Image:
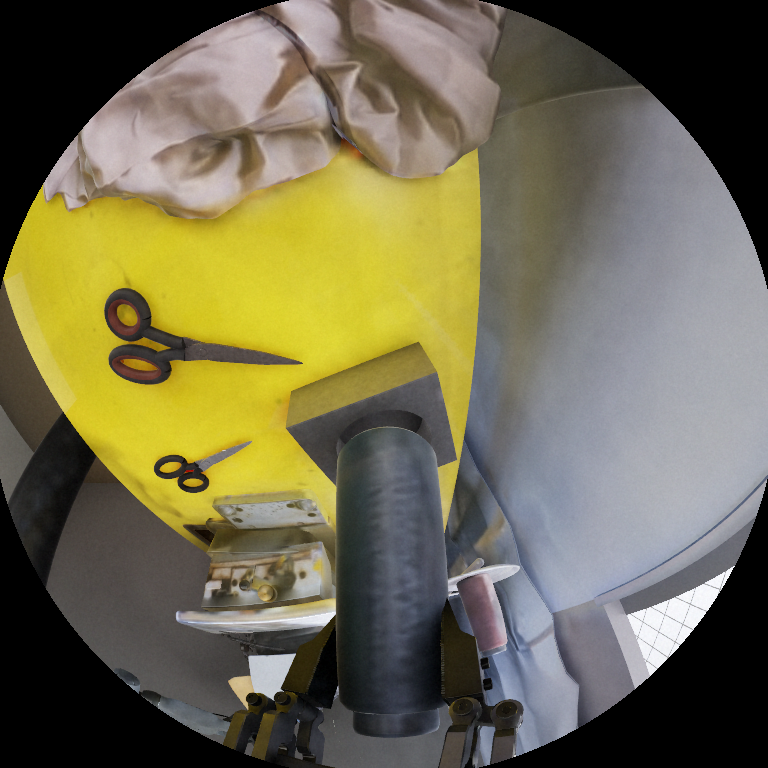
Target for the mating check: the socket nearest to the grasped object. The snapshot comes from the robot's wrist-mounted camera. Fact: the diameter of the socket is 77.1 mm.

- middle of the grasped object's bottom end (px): [387, 462]
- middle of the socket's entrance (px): [385, 446]
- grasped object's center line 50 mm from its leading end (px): [388, 517]
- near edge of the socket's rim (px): [377, 411]
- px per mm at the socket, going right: 1.3
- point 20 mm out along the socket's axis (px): [389, 466]
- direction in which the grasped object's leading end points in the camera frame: [-0.01, -0.47, 0.88]
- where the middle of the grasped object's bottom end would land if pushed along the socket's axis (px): [383, 447]
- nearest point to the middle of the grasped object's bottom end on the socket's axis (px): [388, 462]
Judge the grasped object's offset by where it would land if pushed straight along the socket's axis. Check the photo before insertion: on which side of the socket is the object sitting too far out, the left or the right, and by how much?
The left, 1.4 mm
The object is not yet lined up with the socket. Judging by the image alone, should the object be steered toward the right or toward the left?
Toward the right
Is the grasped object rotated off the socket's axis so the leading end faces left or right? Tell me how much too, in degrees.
right, 8 deg
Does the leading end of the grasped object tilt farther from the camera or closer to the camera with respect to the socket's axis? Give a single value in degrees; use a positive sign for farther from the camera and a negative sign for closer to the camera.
+9
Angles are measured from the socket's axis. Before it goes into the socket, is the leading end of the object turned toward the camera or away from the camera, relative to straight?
away
